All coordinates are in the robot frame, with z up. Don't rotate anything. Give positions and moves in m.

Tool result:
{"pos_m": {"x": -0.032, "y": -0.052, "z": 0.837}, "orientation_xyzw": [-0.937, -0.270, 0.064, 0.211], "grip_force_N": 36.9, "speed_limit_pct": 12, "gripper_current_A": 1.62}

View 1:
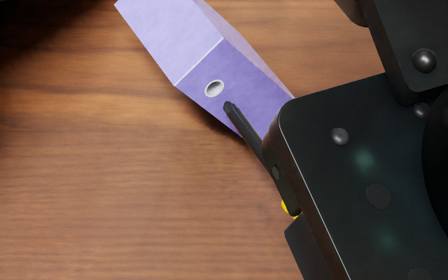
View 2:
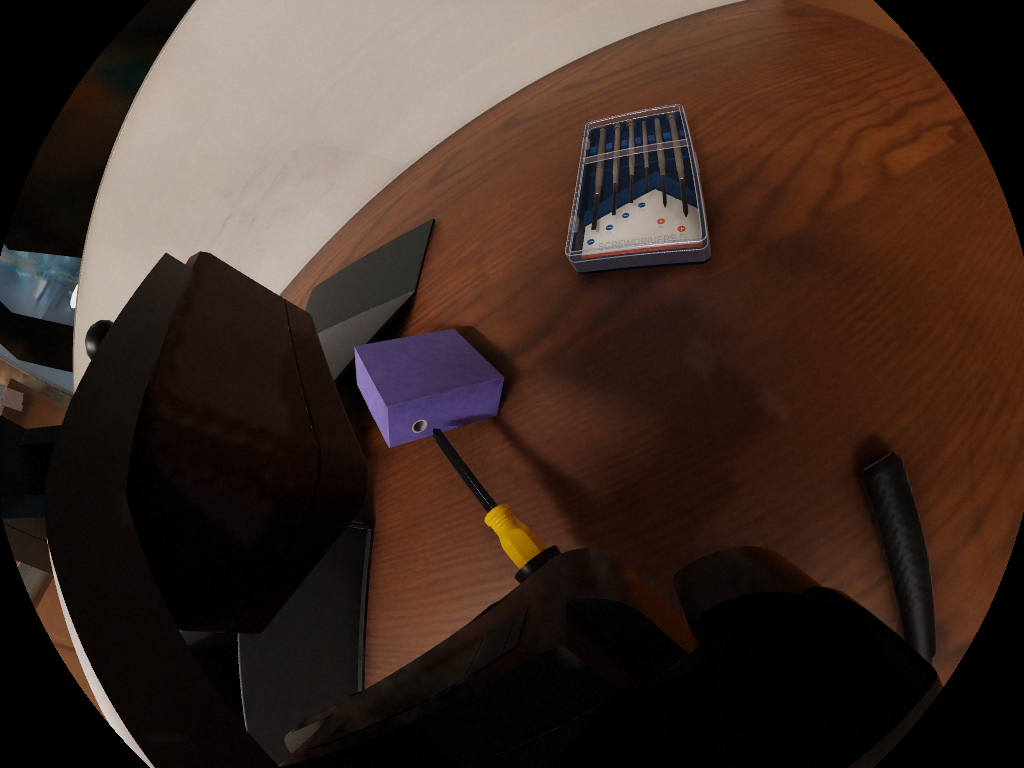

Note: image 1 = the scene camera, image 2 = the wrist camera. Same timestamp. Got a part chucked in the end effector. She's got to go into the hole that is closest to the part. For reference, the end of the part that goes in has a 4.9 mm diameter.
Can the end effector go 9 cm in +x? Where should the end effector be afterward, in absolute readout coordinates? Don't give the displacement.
{"x": 0.058, "y": -0.052, "z": 0.837}
